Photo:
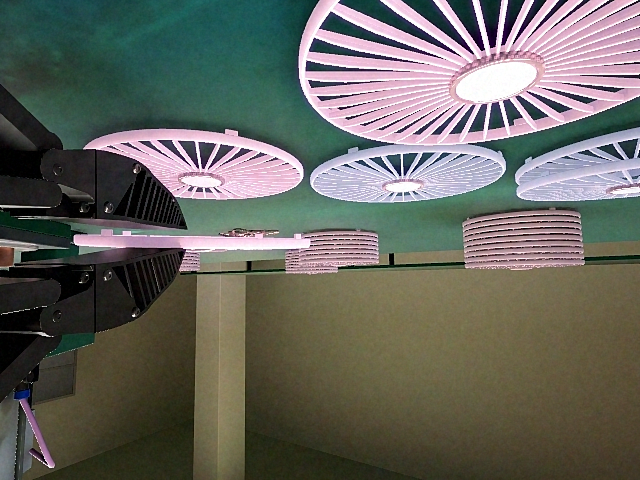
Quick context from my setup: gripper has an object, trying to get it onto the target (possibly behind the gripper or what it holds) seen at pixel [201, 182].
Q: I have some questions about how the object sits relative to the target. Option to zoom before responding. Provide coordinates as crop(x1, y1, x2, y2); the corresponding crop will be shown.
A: crop(0, 40, 310, 350)
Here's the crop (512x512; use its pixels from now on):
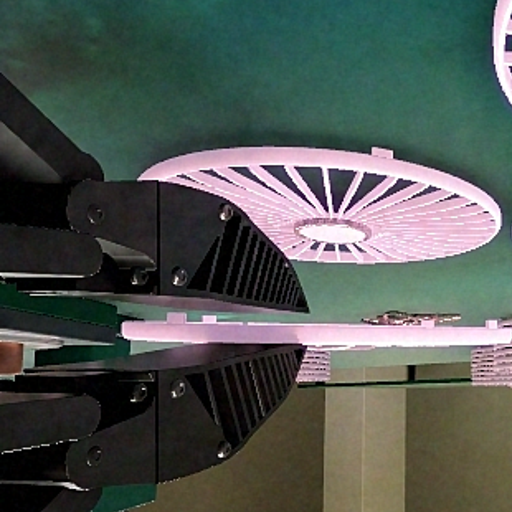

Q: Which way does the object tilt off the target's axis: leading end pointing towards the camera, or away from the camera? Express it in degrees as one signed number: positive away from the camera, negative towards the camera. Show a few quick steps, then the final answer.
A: If it were straight, the object would be seen about 83° from end-on
It's seen about 90° from end-on
Its back end leans 90 - 83 = 7° away from the camera, so its leading end points towards the camera
Answer: -7
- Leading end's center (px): (335, 317)
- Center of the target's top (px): (332, 235)
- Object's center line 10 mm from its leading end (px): (334, 342)
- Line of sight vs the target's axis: 75°
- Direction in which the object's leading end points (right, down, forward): [0.02, -1.00, -0.01]
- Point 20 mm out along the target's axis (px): (331, 282)

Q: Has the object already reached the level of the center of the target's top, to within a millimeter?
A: No
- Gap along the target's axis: 36.3 mm
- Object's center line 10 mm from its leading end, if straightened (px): (334, 342)
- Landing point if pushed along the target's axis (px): (336, 228)
